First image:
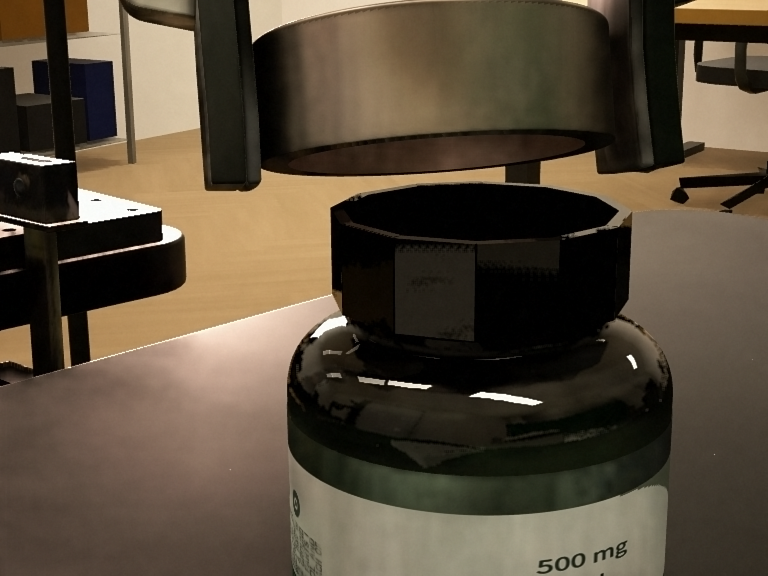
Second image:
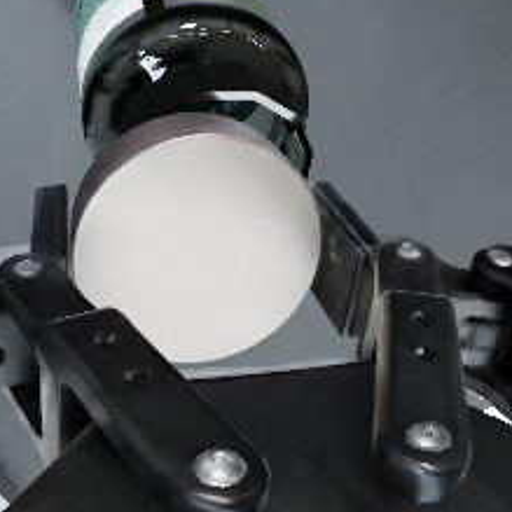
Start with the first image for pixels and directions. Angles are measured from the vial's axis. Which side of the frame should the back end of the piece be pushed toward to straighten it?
Right
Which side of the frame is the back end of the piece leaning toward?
Left
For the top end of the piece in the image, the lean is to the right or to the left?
left
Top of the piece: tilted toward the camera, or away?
Away
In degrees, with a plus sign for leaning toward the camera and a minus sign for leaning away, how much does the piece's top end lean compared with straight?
-16°
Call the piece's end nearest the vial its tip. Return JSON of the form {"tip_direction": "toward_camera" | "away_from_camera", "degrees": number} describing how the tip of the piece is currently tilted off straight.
{"tip_direction": "toward_camera", "degrees": 16}
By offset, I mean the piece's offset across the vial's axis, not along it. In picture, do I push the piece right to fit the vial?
Yes
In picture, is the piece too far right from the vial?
No
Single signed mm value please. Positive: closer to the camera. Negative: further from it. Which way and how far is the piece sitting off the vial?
8.1
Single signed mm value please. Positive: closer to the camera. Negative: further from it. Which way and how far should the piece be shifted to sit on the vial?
-8.1
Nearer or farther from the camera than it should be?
nearer
